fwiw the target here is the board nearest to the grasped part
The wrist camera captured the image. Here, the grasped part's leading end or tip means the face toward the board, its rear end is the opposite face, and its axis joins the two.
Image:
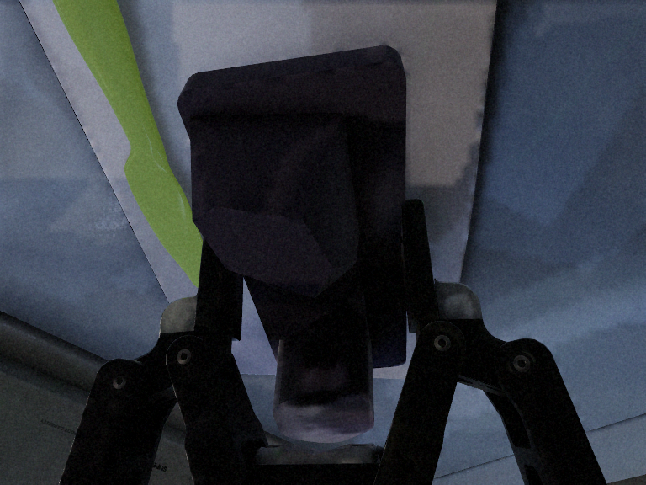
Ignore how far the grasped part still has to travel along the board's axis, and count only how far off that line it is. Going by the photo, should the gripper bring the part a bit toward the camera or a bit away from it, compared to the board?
A bit away from the camera, 5.1 mm.
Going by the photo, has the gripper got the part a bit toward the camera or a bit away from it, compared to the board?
A bit toward the camera, 5.1 mm.
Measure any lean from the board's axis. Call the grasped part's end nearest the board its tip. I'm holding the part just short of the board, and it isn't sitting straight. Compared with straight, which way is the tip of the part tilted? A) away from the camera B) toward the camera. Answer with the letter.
B
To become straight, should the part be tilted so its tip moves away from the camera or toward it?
It should be tilted so its tip moves away from the camera.
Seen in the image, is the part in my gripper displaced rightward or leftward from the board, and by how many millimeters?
Rightward, 19.0 mm
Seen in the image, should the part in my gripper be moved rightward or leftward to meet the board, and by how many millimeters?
Leftward, 19.0 mm
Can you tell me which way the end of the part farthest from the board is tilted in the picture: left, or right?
Right
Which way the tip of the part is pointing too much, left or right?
It points too much to the left.
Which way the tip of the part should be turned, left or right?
It should be turned to the right.
